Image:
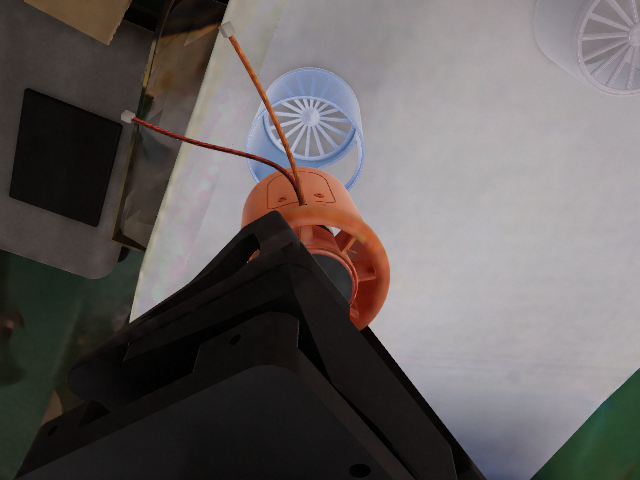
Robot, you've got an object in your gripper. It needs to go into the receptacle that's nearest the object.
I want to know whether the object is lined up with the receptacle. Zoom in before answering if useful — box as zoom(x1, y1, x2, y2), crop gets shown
zoom(170, 60, 440, 330)
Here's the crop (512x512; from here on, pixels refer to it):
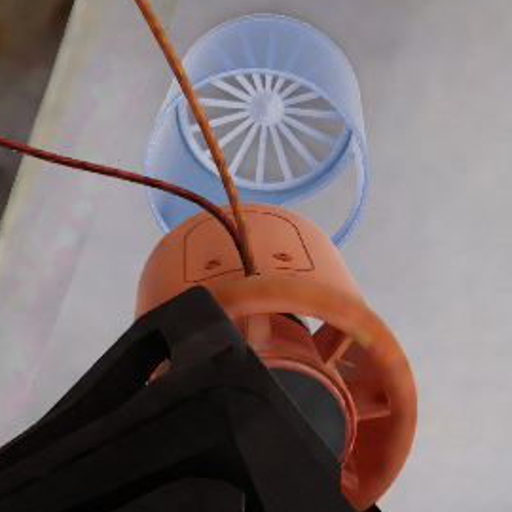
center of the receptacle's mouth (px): [256, 179]
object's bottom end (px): [244, 302]
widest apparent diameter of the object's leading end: 214 px
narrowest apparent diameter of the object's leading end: 193 px
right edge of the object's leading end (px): [348, 310]
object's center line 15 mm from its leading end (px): [249, 331]
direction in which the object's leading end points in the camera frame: [-0.11, -0.45, 0.89]
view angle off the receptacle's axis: 23 deg
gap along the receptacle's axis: 30.6 mm
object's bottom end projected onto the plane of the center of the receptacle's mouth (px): [251, 244]
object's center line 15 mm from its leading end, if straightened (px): [240, 335]
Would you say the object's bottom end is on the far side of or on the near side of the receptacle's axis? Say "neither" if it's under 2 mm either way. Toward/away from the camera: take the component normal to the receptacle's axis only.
far side
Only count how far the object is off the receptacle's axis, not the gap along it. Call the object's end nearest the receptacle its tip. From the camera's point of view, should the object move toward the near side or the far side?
Toward the near side.
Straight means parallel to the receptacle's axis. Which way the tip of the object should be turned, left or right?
It should be turned to the right.
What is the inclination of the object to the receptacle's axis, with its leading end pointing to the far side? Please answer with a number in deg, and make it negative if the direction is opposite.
+5
